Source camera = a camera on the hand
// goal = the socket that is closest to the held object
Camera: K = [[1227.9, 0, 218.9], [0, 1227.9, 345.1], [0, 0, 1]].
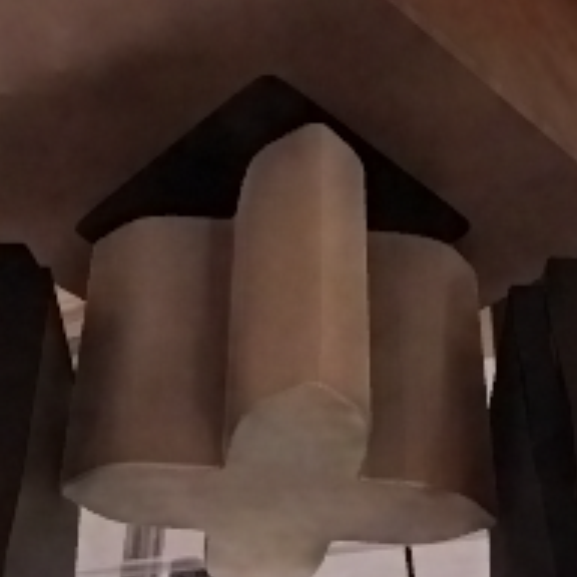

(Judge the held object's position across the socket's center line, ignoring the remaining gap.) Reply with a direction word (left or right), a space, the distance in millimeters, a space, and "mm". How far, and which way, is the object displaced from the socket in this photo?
right 1.5 mm
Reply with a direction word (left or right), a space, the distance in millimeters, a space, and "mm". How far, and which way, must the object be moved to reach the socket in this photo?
left 1.5 mm
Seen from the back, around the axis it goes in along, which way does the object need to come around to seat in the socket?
Counterclockwise
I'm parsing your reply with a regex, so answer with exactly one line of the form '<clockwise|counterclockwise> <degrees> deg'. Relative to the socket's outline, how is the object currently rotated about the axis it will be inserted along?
clockwise 8 deg
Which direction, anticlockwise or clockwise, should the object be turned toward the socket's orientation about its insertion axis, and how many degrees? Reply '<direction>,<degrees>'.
anticlockwise,8
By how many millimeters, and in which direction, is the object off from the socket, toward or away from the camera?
1.5 mm away from the camera
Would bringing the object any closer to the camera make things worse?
No
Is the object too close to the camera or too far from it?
Too far
